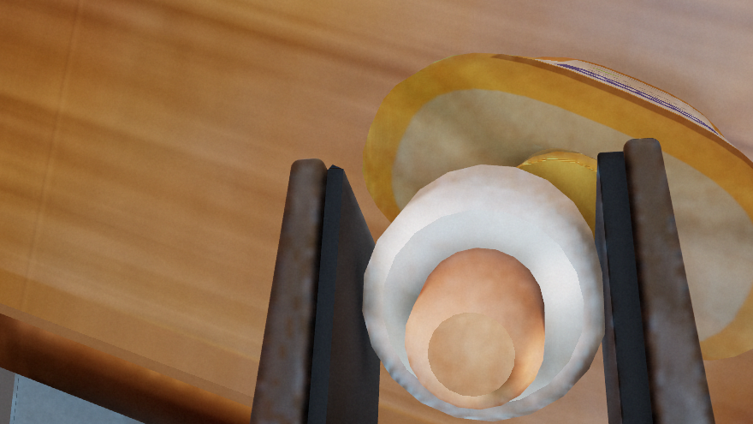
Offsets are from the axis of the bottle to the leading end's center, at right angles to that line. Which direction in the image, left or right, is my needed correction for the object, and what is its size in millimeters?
Right, 8.2 mm
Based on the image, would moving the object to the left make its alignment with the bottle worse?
Yes
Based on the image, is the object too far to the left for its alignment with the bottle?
Yes
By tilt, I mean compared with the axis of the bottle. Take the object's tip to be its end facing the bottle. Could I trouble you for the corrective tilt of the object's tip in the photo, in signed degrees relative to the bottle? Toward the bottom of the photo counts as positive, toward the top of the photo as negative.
+1.8°
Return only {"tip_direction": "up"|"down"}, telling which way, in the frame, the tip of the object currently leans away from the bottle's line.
{"tip_direction": "up"}
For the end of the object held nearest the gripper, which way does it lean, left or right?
right
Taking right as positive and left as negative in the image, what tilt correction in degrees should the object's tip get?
6.1°
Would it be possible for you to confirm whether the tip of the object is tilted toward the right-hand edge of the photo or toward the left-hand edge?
It is tilted toward the left-hand edge.
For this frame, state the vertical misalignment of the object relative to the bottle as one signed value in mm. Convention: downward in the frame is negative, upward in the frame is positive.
-2.9 mm
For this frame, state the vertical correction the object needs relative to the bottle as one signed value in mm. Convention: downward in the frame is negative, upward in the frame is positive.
+2.9 mm
